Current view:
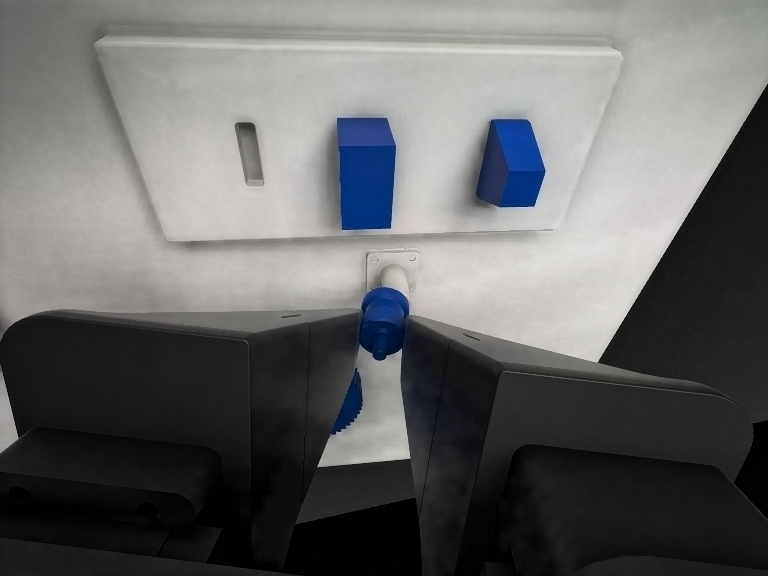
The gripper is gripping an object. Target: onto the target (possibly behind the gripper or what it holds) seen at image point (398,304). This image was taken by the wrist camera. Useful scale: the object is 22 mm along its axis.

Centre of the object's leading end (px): x=385, y=306
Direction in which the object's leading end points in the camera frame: [0.08, -0.56, 0.83]
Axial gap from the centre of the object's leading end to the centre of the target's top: 5 mm
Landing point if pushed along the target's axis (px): x=383, y=294
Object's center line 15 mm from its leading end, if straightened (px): x=392, y=344

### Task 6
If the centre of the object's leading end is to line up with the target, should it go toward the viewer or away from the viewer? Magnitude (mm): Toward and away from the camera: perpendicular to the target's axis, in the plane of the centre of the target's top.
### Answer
5 mm away

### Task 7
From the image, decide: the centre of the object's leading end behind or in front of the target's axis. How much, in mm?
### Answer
5 mm in front

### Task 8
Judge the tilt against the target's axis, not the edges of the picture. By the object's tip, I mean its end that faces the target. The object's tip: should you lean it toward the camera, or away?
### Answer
toward

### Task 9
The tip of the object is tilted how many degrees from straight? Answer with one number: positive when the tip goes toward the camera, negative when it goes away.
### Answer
-10°

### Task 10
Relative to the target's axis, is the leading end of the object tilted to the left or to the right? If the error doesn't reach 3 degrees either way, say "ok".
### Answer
Right

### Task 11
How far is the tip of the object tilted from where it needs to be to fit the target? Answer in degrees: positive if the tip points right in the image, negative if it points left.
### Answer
+10°
